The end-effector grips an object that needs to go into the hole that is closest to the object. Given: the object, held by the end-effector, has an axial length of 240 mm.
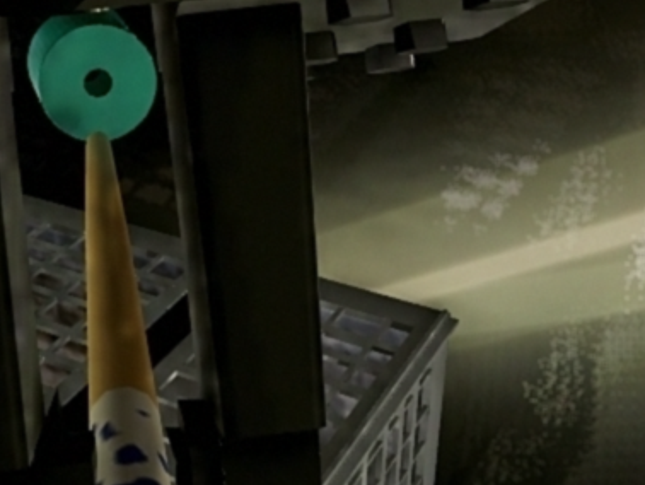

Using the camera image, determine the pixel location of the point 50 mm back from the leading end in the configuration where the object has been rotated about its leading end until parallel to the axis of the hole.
(130, 198)
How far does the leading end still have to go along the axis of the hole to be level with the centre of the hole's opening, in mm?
Unclear from nearly end-on: about 0 to 28 mm. A look from the side would settle it.
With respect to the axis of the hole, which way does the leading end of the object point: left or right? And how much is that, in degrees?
right, 5°
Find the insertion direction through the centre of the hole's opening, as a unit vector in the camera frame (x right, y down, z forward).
[-0.14, -0.16, 0.98]
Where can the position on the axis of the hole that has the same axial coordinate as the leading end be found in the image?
(106, 93)
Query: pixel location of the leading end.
(97, 142)
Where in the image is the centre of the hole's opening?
(98, 83)
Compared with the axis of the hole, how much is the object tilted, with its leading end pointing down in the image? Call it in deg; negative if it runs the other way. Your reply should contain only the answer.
0
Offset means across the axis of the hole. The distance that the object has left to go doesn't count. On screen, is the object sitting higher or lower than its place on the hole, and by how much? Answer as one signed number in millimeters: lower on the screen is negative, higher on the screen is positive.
-10 mm
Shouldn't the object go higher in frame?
Yes
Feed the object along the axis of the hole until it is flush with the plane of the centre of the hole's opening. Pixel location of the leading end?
(90, 129)
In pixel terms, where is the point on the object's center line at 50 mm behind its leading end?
(103, 200)
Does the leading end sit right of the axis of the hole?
no
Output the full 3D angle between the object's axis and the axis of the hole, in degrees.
5°
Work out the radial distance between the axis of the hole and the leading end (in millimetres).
10 mm
